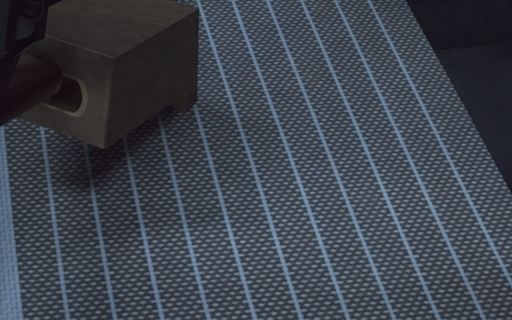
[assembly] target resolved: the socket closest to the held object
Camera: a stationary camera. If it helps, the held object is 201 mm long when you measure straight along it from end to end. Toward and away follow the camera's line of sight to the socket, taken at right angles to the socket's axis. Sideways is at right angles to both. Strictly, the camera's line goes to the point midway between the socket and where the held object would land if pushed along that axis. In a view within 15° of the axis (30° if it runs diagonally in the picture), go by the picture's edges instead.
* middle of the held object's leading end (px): (37, 70)
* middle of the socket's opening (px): (54, 89)
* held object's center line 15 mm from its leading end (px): (12, 85)
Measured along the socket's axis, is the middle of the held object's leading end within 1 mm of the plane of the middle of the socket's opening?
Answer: yes
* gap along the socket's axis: 0.8 mm
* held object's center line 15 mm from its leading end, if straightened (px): (8, 86)
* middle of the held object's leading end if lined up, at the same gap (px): (53, 90)
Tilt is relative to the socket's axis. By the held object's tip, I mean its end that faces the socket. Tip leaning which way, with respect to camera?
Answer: Away from the camera.
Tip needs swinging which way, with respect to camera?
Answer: Toward the camera.
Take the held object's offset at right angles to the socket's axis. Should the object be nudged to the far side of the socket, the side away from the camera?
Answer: No
